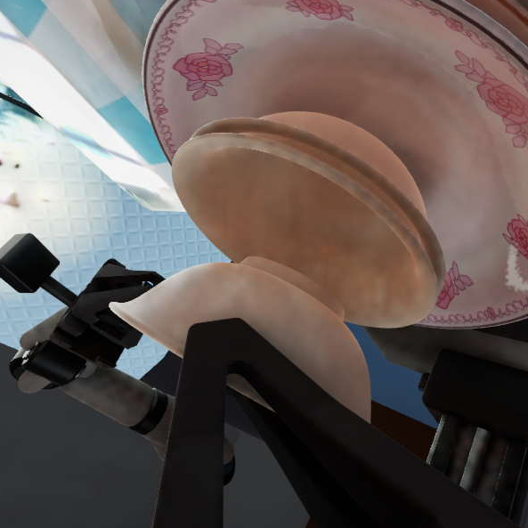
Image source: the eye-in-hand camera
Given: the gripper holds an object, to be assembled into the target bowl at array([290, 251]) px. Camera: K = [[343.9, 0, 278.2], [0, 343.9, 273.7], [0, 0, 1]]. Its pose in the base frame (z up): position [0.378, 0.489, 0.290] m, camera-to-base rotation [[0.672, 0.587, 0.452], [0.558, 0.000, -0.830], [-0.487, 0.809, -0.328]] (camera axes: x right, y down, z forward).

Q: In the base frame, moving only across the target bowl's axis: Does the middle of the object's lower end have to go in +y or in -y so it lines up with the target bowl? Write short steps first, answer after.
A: Move right ≈ -8.6 mm, along [0.86, 0.50, 0.00]
Move away from the camera ≈ -11.2 mm, along [0.50, -0.86, 0.00]
y: -8.6 × 0.5 + -11.2 × -0.86 = 5.3 mm
=> +y
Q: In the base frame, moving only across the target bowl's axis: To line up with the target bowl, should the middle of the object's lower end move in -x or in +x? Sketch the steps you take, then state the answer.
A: Move right ≈ -8.6 mm, along [0.86, 0.50, 0.00]
Move away from the camera ≈ -11.2 mm, along [0.50, -0.86, 0.00]
x: -8.6 × 0.86 + -11.2 × 0.5 = -13.0 mm
=> -x
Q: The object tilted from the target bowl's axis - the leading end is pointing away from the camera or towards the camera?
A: Towards
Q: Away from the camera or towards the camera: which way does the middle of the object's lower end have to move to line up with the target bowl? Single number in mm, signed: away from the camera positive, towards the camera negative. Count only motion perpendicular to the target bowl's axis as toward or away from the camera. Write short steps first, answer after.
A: Leading end at (293, 287), target bowl at (290, 251)
Gap along the axis ≈ 9.2 mm
Pushed straight in, it lands at (303, 270)
Its miss has a component of 10.1 px away from the camera
Scale that way ≈ 0.9 px/mm
Offset = 10.1 / 0.9 = 11.2 mm
=> -11.2
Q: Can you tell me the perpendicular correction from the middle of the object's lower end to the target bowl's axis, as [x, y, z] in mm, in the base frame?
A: [-13.1, 5.4, 0.0]
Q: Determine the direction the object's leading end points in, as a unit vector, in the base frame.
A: [-0.05, 0.06, -1.00]
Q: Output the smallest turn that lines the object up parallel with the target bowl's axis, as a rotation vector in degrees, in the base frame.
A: [-3, -3, 0]
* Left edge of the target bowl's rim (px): (179, 186)
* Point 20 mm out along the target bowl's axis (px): (266, 291)
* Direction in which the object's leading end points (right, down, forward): [0.48, -0.84, 0.26]
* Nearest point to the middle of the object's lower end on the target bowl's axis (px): (279, 269)
